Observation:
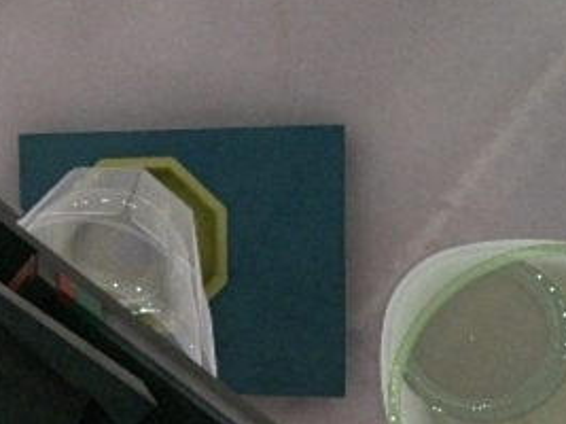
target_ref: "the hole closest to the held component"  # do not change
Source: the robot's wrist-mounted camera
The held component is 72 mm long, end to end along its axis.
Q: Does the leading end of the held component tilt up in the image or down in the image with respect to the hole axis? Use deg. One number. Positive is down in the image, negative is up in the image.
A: -21
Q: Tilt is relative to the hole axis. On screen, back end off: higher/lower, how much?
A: Lower, 21°
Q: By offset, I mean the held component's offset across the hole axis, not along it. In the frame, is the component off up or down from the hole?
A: up
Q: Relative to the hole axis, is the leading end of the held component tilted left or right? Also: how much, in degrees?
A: 1° left
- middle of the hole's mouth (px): (138, 246)
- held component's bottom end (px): (115, 240)
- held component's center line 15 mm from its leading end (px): (106, 266)
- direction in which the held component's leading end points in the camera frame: [0.15, -0.43, 0.89]
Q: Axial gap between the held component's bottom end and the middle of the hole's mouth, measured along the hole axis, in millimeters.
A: Unclear from nearly end-on: about 6 to 32 mm. A side view would help.
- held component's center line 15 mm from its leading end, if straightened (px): (103, 246)
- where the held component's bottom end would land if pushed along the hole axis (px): (131, 231)
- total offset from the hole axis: 5 mm
